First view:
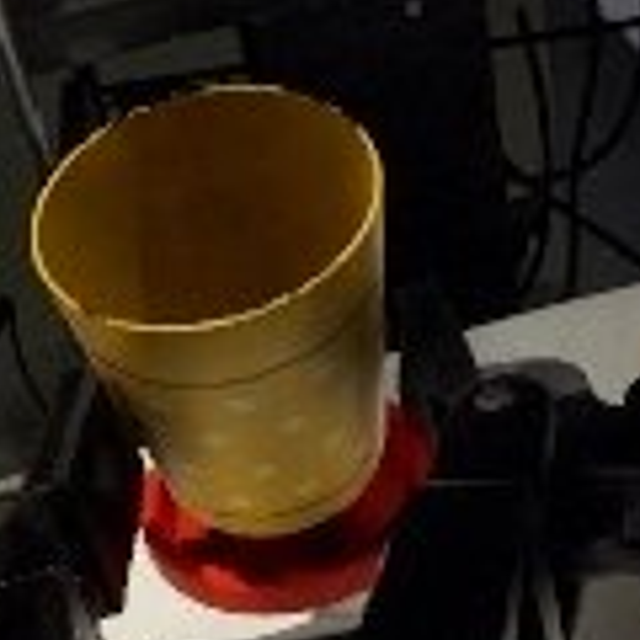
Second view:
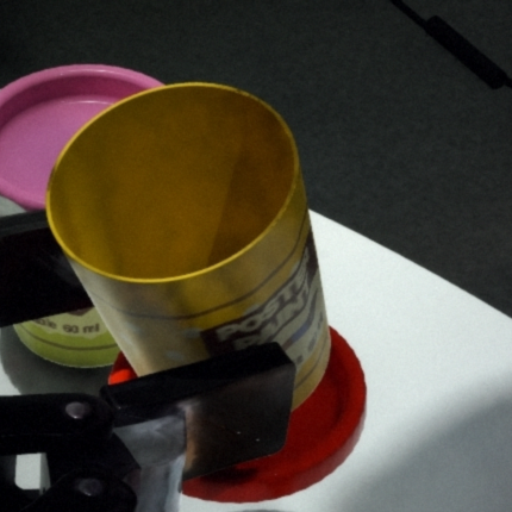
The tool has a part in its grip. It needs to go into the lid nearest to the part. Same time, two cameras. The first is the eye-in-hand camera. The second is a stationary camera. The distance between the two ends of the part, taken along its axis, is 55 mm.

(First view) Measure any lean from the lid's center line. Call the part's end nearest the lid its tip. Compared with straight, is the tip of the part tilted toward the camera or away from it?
The tip is tilted 15° away from the camera.

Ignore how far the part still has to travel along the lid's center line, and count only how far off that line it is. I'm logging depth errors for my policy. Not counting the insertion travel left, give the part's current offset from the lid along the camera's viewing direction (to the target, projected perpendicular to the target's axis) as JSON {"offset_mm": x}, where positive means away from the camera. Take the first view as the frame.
{"offset_mm": 0.6}

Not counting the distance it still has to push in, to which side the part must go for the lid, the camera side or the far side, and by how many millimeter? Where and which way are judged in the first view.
To the camera side, 0.6 mm.

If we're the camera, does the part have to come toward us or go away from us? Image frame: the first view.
toward us
